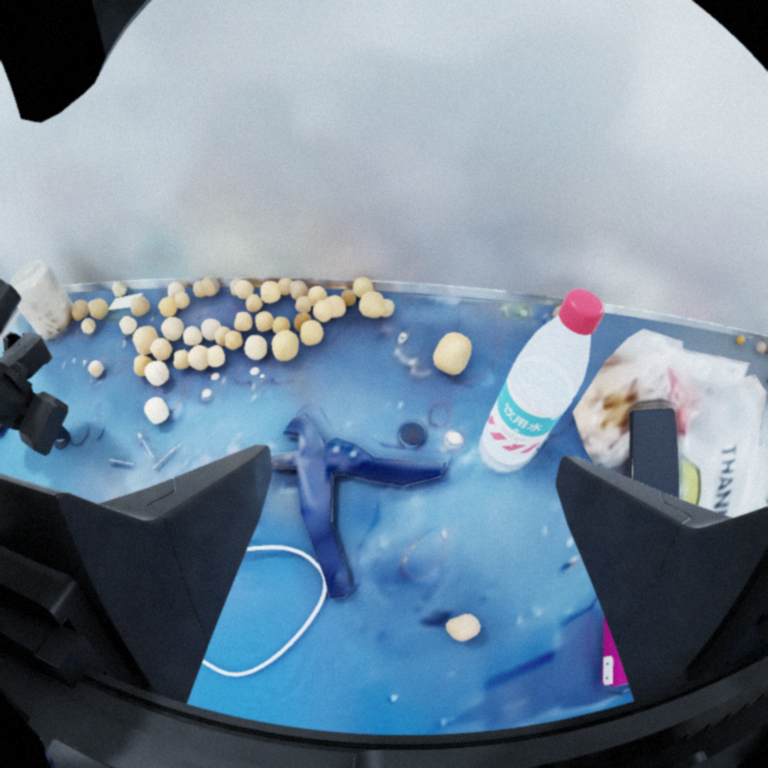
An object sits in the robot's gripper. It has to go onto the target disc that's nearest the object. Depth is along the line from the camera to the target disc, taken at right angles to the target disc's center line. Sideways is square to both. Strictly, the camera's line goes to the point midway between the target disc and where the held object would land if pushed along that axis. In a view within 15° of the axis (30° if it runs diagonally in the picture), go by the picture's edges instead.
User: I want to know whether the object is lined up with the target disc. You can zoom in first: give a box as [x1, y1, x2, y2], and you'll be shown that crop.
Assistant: [10, 400, 110, 500]
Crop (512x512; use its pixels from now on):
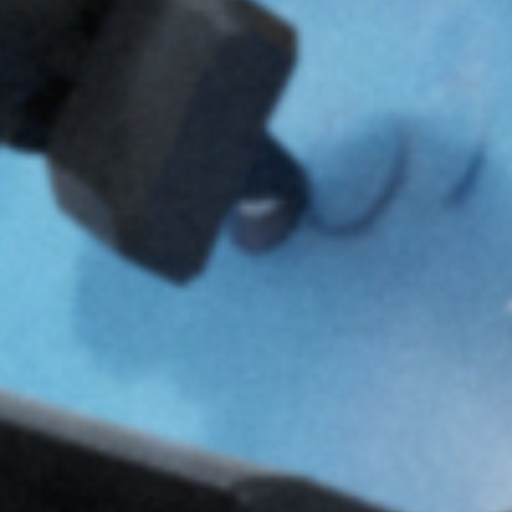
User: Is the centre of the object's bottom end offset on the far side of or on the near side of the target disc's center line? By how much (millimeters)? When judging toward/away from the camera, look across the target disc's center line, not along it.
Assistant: 1 mm to the near side
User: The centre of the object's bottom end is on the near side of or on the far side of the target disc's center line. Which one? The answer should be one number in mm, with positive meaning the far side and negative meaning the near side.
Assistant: -1
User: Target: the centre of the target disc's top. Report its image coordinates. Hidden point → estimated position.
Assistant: x=264, y=202
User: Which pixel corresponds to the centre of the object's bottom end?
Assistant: x=267, y=182
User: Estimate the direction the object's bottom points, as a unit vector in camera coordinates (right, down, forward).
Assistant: [-0.01, 0.68, 0.73]
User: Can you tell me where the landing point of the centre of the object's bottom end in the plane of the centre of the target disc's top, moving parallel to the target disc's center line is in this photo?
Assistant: x=276, y=190
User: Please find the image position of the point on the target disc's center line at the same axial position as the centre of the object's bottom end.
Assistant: x=255, y=194
